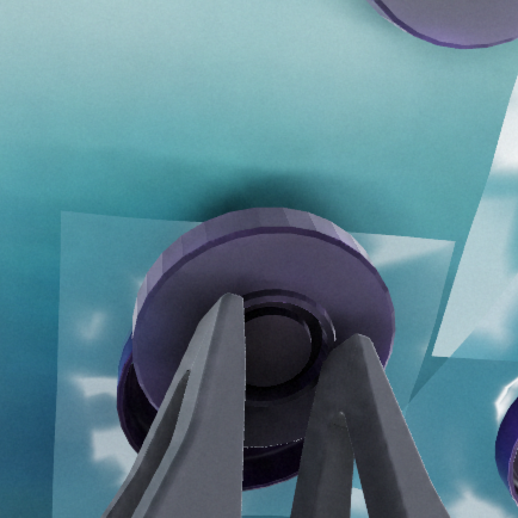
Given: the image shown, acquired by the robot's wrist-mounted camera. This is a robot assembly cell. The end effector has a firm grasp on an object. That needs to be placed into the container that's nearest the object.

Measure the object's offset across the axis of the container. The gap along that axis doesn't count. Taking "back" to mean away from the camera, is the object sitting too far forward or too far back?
too far forward

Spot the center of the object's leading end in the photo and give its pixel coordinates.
(259, 317)

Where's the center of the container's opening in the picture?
(244, 398)

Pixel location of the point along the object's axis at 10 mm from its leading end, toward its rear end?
(266, 343)

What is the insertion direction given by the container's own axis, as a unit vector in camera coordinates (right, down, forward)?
[-0.15, -0.44, 0.88]

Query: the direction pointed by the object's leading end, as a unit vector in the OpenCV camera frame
[-0.16, -0.46, 0.88]

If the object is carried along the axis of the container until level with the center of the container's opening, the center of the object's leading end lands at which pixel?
(255, 302)

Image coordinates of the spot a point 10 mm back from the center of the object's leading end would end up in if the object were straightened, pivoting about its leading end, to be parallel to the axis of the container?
(266, 342)
